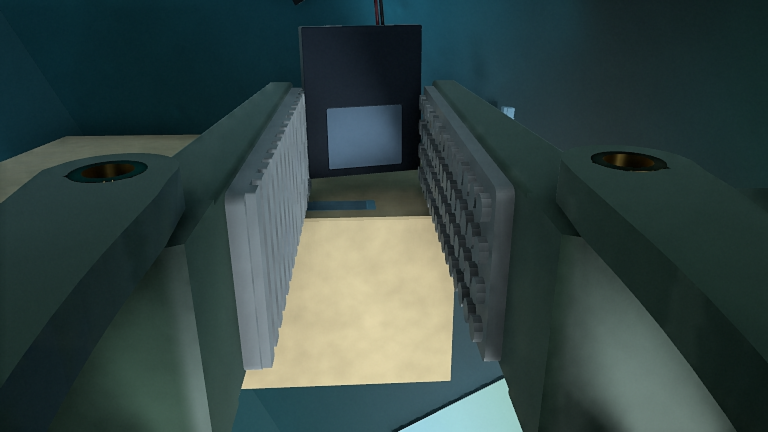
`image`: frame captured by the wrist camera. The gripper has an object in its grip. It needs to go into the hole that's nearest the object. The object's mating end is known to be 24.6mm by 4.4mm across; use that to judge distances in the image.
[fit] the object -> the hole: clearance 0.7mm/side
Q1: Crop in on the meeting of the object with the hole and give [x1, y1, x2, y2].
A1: [150, 0, 540, 390]
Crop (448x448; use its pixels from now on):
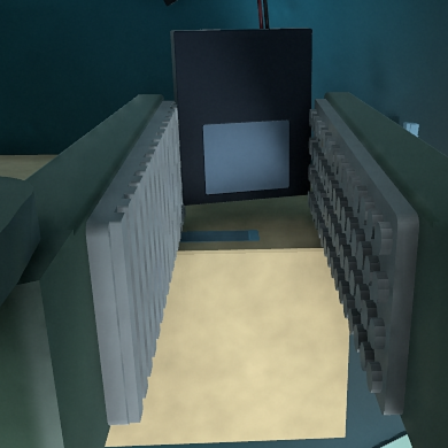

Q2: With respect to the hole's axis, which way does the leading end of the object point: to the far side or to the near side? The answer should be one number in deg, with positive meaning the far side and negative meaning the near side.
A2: 2

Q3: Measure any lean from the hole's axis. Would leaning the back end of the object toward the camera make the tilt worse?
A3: Yes

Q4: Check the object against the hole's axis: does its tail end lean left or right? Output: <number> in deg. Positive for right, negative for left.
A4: -1

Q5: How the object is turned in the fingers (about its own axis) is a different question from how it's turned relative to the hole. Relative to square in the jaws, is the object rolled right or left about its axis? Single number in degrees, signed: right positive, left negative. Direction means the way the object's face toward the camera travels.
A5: 13

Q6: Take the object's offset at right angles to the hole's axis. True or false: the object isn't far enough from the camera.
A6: False

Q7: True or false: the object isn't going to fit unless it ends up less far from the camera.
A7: True

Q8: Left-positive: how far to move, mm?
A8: 12.7 mm

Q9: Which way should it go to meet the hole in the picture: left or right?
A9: Left

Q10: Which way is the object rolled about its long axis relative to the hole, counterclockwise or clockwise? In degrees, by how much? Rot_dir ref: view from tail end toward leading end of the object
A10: counterclockwise, 12 degrees
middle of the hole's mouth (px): (178, 236)
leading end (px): (245, 197)
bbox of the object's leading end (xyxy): [179, 189, 310, 205]
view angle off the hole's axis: 73 degrees
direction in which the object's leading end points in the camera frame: [0.01, 0.94, 0.34]
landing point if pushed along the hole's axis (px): (246, 224)
